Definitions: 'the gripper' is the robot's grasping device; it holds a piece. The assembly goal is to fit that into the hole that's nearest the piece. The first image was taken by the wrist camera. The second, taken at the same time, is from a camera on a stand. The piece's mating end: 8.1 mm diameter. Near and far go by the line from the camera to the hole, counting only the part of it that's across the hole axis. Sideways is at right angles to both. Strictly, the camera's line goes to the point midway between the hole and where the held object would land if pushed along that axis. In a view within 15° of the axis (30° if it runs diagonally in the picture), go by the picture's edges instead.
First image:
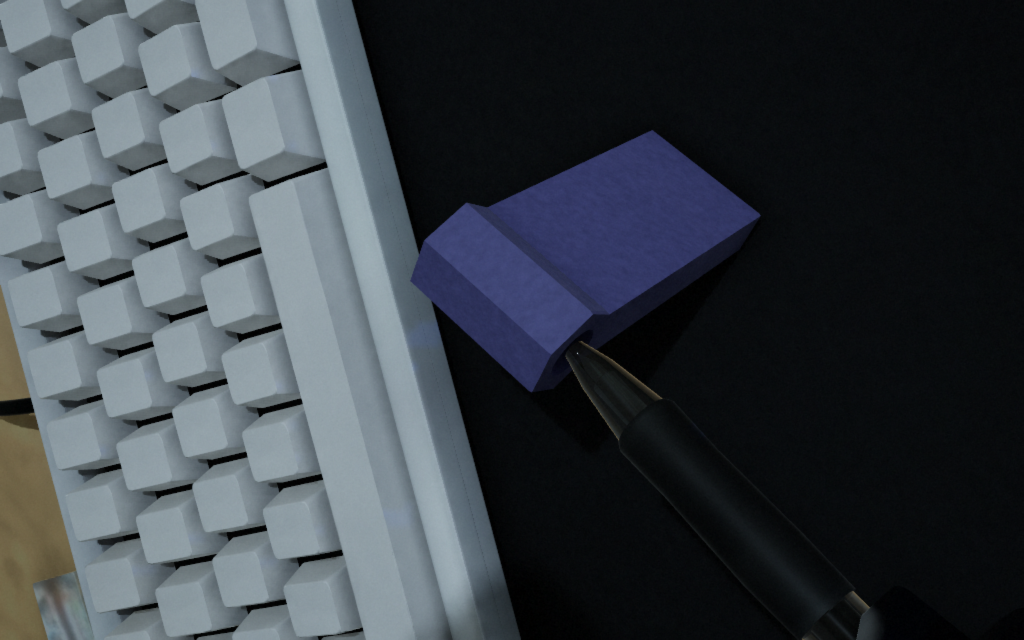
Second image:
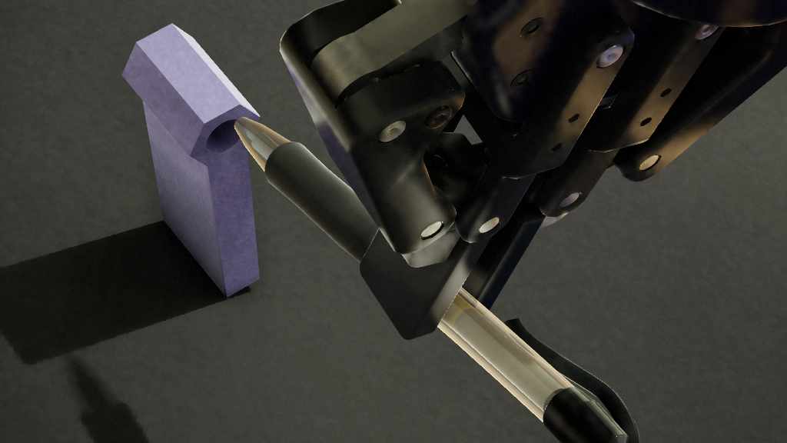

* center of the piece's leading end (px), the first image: (574, 349)
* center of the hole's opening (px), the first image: (572, 352)
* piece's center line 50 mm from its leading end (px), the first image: (801, 584)
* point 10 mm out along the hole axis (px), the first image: (616, 392)
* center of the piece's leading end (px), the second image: (240, 123)
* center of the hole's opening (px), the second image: (225, 136)
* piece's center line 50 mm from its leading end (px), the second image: (371, 238)
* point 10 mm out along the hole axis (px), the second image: (248, 164)
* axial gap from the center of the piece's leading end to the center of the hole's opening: 1.1 mm
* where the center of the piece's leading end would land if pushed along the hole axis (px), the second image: (238, 120)
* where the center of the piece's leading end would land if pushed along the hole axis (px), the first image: (569, 345)
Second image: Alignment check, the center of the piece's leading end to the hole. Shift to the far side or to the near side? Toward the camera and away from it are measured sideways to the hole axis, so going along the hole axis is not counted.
far side
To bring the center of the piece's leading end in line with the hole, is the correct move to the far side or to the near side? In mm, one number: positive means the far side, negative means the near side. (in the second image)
1.5
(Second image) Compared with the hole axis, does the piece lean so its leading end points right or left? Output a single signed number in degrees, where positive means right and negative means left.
-6
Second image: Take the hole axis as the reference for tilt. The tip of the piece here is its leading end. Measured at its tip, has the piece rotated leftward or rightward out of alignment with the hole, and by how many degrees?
Leftward, 6°
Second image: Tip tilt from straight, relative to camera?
7° away from the camera.
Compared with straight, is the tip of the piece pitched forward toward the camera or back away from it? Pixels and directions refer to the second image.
The tip is pitched back away from the camera.
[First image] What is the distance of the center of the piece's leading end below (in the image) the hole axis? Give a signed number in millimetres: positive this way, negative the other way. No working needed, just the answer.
-0.6
